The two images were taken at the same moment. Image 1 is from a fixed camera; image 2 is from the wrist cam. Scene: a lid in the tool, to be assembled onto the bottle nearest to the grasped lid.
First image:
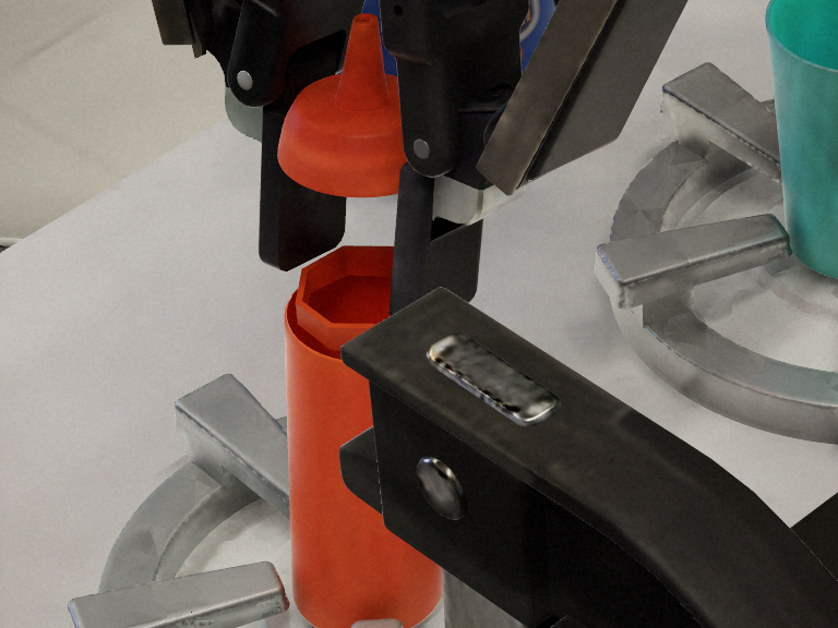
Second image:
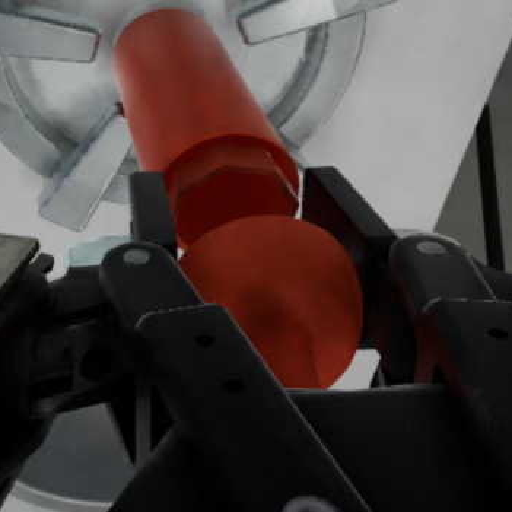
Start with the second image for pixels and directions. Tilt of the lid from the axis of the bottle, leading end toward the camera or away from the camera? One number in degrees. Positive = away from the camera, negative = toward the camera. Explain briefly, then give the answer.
If it were straight, the lid would be seen about 47° from end-on
It's seen about 39° from end-on
Its back end leans 47 - 39 = 8° toward the camera, so its leading end points away from the camera
Answer: 8

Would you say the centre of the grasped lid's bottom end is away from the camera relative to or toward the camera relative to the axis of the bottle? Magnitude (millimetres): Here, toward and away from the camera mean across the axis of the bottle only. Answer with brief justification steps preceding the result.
The second image: leading end at [259, 298], bottle at [233, 218]
The first image: leading end at [362, 156], bottle at [362, 286]
Let g be the gap along the axis, d the offset away from the second image's camera, and s the offset to the right in the second image
s ≈ 0.0 mm
In the second image it looks 14.9 mm out along the axis: 0.66 g + 0.75 d = 14.9
In the first image it looks 27.0 mm out along the axis: 0.78 g - 0.57 d - 0.27 s = 27.0
Solving: g = 29.9 mm, d = -6.4 mm
Answer: toward, 6.4 mm
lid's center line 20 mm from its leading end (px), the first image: [359, 71]
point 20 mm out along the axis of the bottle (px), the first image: [355, 212]
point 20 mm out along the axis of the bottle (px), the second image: [254, 282]
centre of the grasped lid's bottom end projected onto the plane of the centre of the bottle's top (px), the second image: [226, 196]
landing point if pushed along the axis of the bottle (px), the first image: [373, 268]
